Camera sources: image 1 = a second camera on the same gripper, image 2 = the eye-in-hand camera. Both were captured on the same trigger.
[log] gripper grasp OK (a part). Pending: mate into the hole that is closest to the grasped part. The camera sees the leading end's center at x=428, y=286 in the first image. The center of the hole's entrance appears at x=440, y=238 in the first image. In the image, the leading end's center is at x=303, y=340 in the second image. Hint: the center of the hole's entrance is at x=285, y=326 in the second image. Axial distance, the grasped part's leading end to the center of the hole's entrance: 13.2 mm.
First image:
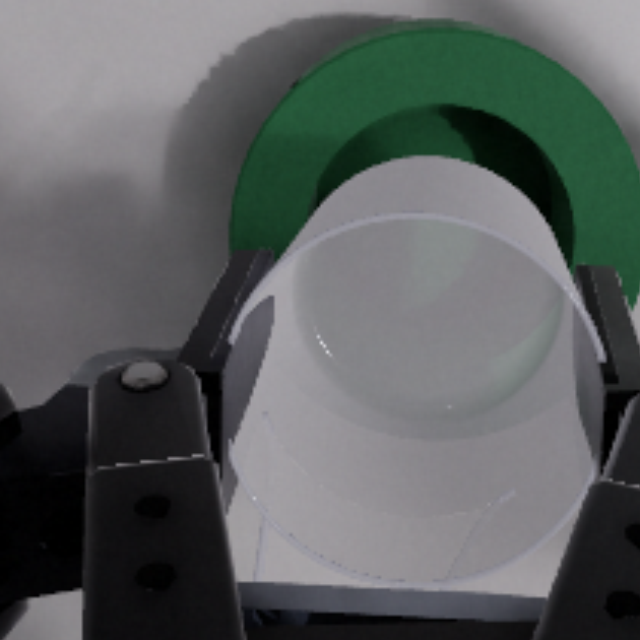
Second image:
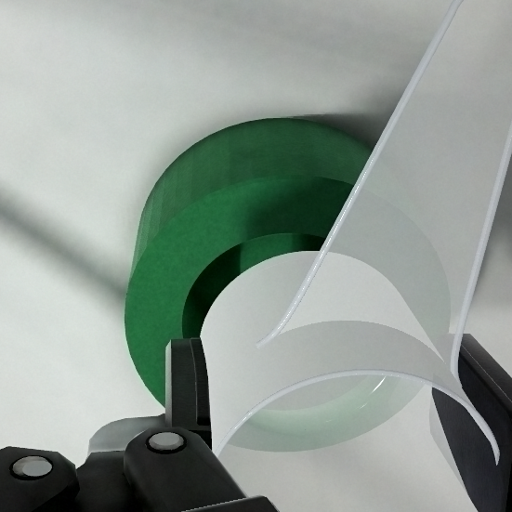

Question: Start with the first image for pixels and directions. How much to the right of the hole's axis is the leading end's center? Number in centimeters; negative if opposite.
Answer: -0.3

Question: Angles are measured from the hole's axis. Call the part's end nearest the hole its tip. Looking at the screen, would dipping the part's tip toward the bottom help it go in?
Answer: Yes

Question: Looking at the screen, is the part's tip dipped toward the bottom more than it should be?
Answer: No

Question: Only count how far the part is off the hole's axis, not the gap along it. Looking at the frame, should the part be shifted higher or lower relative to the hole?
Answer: Higher

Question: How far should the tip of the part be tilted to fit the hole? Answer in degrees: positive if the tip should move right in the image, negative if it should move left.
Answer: -4°
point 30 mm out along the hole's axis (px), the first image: x=449, y=285
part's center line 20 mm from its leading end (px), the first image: x=423, y=327
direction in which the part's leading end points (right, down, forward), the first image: [0.03, -0.12, 0.99]
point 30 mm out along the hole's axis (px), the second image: x=297, y=408
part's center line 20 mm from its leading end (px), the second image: x=320, y=395
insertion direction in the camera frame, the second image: [0.04, -0.45, 0.89]
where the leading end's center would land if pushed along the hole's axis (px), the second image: x=297, y=308
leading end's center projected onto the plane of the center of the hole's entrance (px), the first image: x=425, y=265

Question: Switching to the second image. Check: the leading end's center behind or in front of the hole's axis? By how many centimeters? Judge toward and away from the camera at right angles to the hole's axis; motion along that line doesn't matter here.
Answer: 0.4 cm in front
